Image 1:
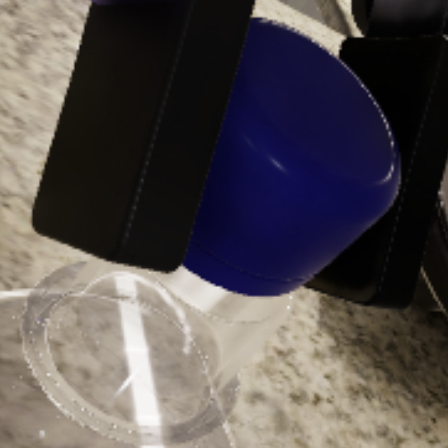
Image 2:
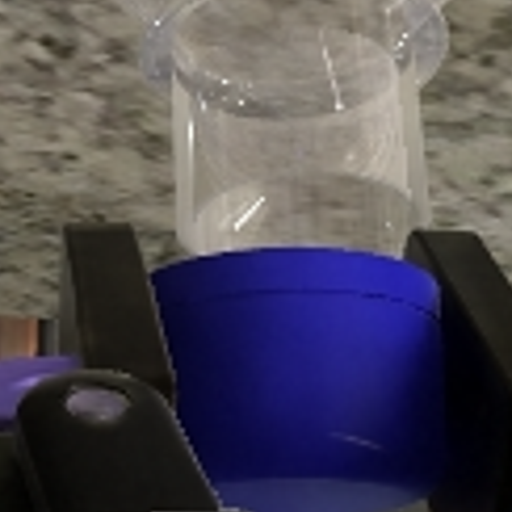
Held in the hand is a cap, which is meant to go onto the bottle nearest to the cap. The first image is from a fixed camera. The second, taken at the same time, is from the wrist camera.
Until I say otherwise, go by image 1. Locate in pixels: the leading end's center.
(225, 197)
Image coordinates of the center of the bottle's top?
(215, 257)
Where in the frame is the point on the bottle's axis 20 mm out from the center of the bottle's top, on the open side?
(299, 156)
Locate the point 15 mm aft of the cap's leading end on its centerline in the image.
(297, 128)
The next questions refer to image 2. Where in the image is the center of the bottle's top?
(301, 227)
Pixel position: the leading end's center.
(278, 295)
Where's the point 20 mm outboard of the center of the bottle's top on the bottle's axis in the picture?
(313, 414)
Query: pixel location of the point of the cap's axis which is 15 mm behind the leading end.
(286, 448)
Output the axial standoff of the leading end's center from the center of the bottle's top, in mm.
9 mm
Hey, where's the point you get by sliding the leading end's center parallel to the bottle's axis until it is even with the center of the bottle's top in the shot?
(274, 215)
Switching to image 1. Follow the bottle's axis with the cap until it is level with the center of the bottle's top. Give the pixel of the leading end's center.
(190, 240)
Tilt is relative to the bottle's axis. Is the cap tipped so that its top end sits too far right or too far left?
right
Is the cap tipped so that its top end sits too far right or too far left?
right
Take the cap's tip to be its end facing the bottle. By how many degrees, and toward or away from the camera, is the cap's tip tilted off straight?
5 degrees, away from the camera.
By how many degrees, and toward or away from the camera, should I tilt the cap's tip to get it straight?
5 degrees, toward the camera.
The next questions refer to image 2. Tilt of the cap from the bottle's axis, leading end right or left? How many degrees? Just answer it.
right, 1 degree
